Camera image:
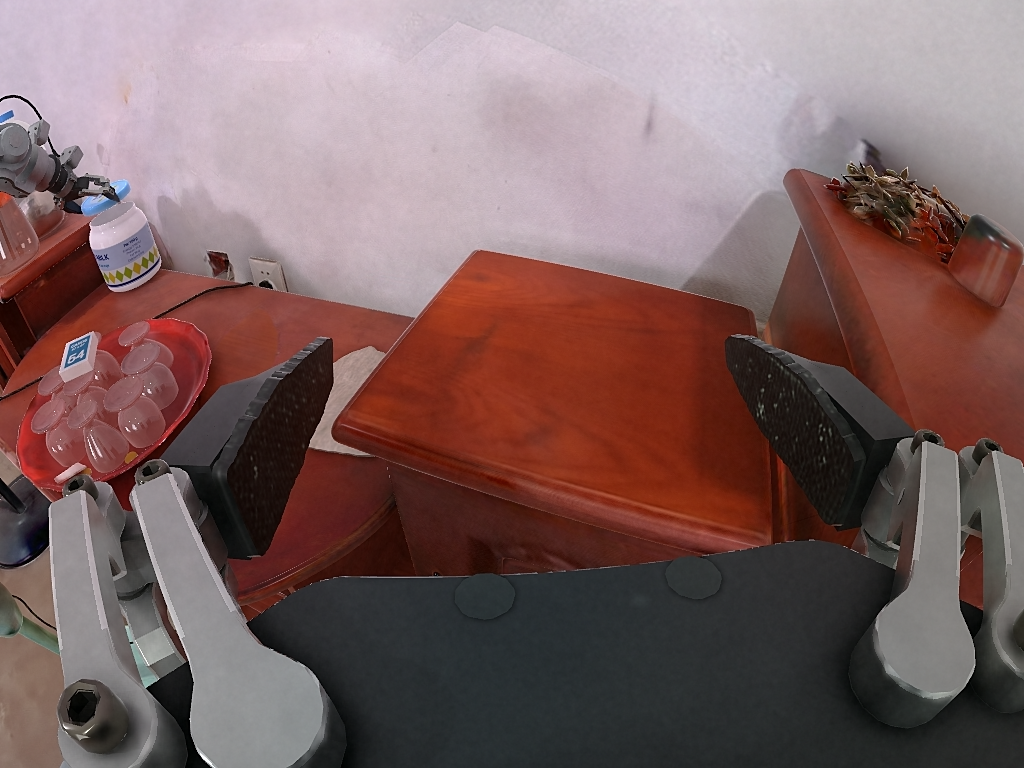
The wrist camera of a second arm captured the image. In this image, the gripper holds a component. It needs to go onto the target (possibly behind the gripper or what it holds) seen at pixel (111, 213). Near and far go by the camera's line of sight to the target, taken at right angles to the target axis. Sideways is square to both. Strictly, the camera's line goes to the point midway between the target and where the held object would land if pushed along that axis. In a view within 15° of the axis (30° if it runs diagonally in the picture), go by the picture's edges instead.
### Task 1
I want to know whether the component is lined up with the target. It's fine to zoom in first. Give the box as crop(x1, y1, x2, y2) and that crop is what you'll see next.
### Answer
crop(70, 170, 170, 270)
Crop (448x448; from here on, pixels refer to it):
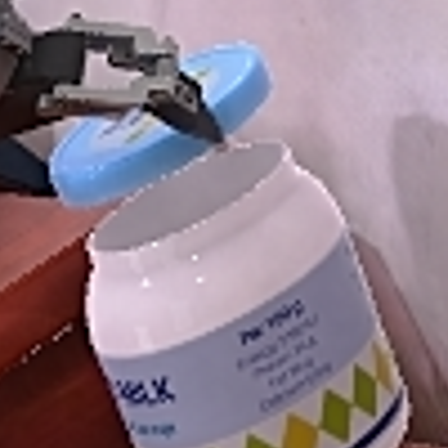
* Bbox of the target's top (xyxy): [87, 140, 288, 255]
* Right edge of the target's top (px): [288, 146]
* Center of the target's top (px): [187, 196]
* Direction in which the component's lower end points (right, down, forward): [-0.01, 0.66, 0.75]
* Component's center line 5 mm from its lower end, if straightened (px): [162, 127]
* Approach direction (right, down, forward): [-0.01, 0.72, 0.69]
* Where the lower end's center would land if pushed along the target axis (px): [186, 196]
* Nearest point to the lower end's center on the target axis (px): [166, 137]
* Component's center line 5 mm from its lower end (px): [161, 128]

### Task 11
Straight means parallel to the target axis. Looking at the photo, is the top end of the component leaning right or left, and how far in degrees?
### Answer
Left, 3°

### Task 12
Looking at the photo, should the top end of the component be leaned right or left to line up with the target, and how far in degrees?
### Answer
Right, 3°
